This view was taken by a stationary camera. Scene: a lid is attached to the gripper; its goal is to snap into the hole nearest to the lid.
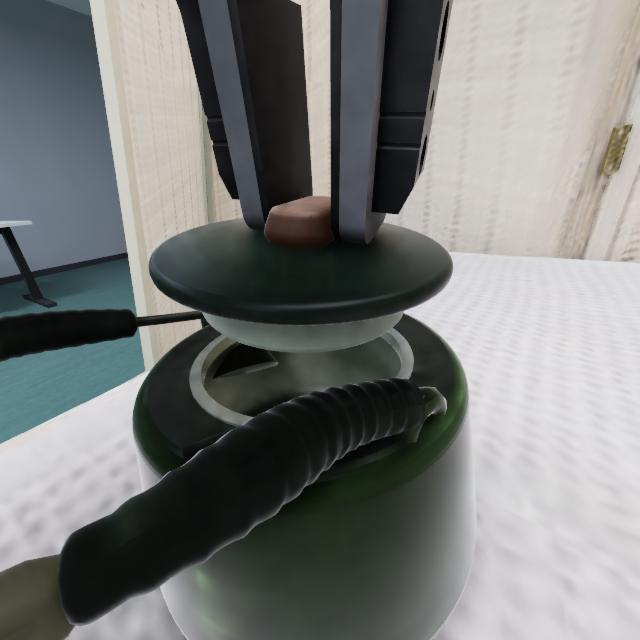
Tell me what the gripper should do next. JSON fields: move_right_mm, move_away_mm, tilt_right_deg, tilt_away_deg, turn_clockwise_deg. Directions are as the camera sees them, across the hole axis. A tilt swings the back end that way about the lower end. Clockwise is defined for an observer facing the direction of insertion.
{"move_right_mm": -2.0, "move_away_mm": 4.2, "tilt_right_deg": -4, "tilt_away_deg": 6, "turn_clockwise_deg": 0}
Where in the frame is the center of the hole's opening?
x=302, y=349
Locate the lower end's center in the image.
x=305, y=296
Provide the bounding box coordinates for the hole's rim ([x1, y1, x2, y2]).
[200, 311, 402, 418]
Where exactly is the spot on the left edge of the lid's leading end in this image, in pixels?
x=204, y=299
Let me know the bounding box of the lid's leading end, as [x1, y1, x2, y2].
[201, 263, 404, 355]
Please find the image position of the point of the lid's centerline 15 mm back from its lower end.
x=304, y=234
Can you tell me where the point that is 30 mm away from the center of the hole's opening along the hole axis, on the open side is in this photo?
x=291, y=239
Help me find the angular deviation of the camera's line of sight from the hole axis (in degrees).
60°
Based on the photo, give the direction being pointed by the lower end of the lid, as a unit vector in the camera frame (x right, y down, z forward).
[-0.02, 0.86, 0.51]
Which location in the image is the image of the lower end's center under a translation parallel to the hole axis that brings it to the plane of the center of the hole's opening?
x=310, y=356
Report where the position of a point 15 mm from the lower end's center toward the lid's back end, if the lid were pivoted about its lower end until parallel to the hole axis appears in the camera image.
x=299, y=232
